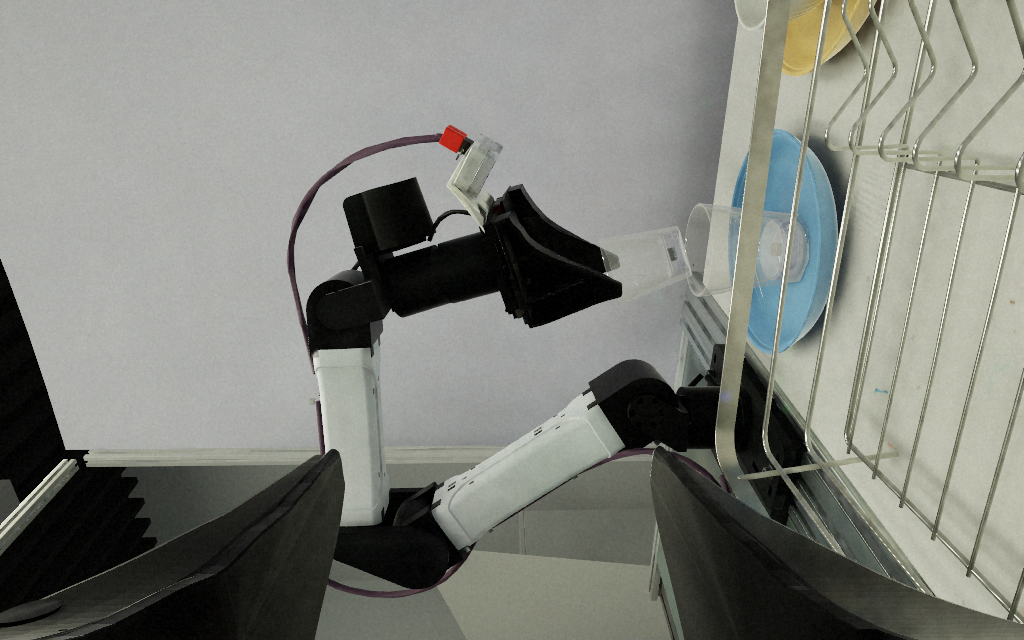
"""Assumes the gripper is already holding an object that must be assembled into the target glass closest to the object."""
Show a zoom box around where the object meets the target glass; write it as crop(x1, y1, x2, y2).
crop(580, 190, 740, 350)
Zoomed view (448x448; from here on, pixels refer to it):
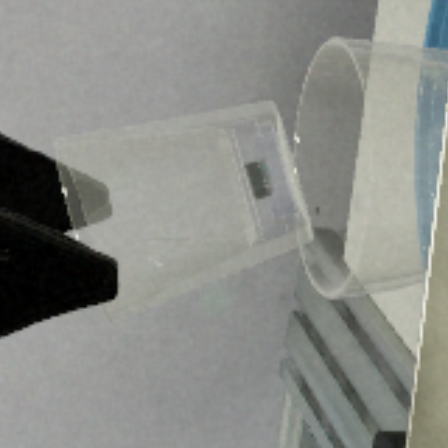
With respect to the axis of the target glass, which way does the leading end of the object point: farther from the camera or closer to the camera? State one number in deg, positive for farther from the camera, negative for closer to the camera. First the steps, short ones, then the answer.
If it were straight, the object would be seen about 74° from end-on
It's seen about 88° from end-on
Its back end leans 88 - 74 = 14° farther from the camera, so its leading end points closer to the camera
Final answer: -14
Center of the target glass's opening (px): (329,168)
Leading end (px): (293,169)
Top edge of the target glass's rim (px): (331,43)
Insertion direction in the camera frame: [1.00, -0.01, 0.02]
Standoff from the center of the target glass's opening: 11.2 mm
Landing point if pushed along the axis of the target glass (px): (328,169)
